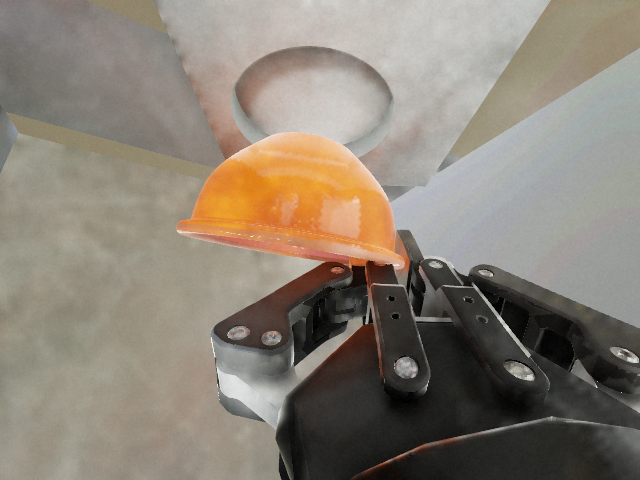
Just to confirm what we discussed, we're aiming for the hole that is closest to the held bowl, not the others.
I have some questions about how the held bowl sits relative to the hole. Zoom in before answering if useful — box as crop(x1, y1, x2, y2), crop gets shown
crop(150, 0, 470, 320)
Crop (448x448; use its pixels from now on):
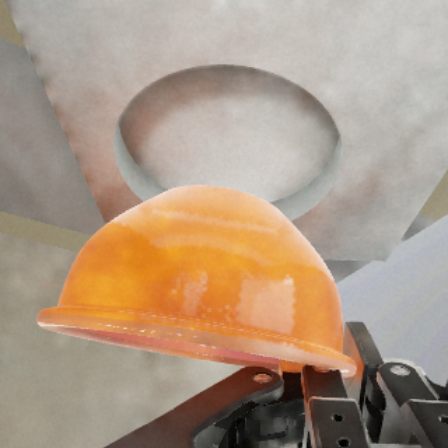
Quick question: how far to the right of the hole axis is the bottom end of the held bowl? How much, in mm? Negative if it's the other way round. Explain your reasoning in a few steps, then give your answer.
Leading end at (223, 214), hole at (228, 168)
Gap along the axis ≈ 11.7 mm
Pushed straight in, it lands at (224, 188)
Its miss has a component of 3.0 px left
Scale that way ≈ 2.7 px/mm
Offset = 3.0 / 2.7 = 1.1 mm
Final answer: -1.1
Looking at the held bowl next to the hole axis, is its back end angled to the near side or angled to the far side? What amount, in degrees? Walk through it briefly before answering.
If it were straight, the held bowl would be seen about 54° from end-on
It's seen about 69° from end-on
Its back end leans 69 - 54 = 15° to the far side, so its leading end points to the near side
Final answer: far side, 15 degrees
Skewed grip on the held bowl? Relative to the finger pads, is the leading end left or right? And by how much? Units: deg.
right, 7 degrees
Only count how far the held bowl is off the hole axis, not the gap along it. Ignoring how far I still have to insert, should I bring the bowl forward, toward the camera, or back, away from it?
I should bring it forward.
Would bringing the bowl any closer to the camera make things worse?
No
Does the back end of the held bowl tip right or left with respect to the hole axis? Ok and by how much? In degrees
left, 6 degrees
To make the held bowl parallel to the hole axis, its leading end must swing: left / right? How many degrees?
left, 6 degrees
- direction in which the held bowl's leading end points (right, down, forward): [0.15, -0.98, 0.10]
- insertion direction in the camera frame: [0.03, -0.94, 0.35]
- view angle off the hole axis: 49 degrees
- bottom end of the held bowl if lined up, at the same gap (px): (227, 195)
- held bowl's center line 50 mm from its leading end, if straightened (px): (216, 340)
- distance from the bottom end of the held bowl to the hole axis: 10.9 mm
